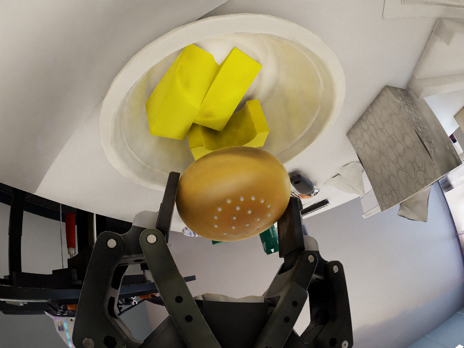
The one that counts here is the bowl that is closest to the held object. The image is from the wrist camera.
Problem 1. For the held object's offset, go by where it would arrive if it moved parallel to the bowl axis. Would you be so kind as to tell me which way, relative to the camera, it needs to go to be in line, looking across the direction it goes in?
Toward the camera

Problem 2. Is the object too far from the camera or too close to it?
Too far from the camera, by 19.4 mm.

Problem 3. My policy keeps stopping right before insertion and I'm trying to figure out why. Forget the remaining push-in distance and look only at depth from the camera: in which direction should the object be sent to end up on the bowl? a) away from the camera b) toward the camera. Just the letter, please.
b

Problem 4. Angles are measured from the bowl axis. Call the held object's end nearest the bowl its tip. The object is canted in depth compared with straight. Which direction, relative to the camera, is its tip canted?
Away from the camera

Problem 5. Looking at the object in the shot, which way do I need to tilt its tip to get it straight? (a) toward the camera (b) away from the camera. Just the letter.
a

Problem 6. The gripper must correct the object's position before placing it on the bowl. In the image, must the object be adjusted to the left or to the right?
To the right

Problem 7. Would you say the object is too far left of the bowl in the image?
Yes
